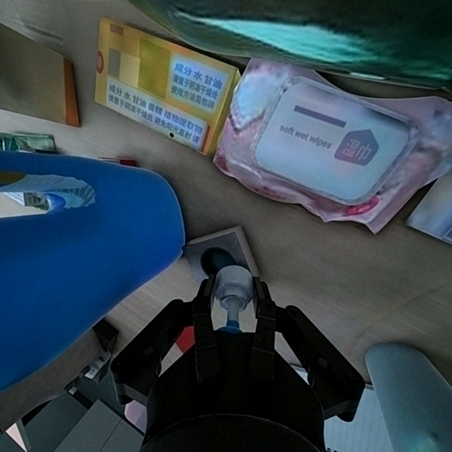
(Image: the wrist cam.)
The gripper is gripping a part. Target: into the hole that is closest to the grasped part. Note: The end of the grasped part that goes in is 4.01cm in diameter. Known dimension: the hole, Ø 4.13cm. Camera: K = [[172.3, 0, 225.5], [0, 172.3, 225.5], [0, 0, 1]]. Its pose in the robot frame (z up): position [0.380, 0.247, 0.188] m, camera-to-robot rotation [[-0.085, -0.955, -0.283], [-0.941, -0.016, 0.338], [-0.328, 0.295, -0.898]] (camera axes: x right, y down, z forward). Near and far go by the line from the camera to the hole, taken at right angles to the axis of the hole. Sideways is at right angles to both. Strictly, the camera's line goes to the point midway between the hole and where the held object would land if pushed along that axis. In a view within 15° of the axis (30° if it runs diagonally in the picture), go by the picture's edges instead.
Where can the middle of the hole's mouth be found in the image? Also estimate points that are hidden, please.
(217, 265)
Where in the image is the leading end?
(234, 279)
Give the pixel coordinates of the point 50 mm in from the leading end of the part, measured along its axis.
(233, 322)
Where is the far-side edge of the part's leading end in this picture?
(226, 290)
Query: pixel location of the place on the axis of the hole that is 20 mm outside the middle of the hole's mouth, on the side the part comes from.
(210, 274)
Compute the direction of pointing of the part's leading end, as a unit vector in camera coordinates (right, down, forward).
[0.06, -0.46, 0.89]
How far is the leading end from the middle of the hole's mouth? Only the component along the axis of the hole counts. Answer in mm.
6 mm
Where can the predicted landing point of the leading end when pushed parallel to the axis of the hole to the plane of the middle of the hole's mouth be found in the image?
(235, 276)
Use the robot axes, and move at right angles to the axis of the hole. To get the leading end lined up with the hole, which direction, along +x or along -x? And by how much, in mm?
+x, 12 mm
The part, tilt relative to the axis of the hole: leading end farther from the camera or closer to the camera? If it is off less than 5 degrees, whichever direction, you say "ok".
ok
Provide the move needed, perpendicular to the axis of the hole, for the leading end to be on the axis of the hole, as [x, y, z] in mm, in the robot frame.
[11.8, 20.9, 0.0]
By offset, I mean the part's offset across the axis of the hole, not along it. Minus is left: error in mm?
24 mm
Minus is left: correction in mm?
-24 mm
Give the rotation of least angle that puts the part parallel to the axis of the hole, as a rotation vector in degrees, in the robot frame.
[-15, 11, 0]
